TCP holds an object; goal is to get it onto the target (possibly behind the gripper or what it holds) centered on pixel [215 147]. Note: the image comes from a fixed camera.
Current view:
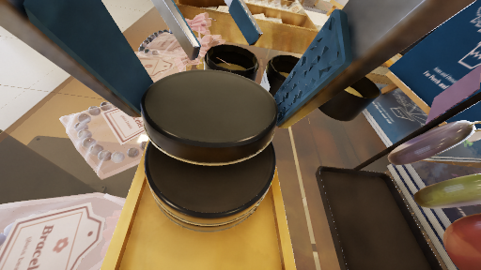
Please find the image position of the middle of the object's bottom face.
(214, 113)
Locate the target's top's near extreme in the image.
(211, 218)
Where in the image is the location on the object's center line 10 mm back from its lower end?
(214, 97)
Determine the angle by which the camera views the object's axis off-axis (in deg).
52
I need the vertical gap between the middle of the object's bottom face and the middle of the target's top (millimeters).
7
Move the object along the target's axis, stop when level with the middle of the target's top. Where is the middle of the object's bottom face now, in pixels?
(213, 122)
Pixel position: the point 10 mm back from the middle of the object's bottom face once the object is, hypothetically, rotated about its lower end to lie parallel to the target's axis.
(214, 99)
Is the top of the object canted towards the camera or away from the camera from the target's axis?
away
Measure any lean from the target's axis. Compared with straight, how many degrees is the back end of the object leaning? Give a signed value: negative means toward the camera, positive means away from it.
+8°
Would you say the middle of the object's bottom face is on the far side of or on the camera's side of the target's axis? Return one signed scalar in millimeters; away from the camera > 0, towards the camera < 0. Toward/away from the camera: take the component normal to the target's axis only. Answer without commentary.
17
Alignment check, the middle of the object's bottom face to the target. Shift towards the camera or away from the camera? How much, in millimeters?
17 mm towards
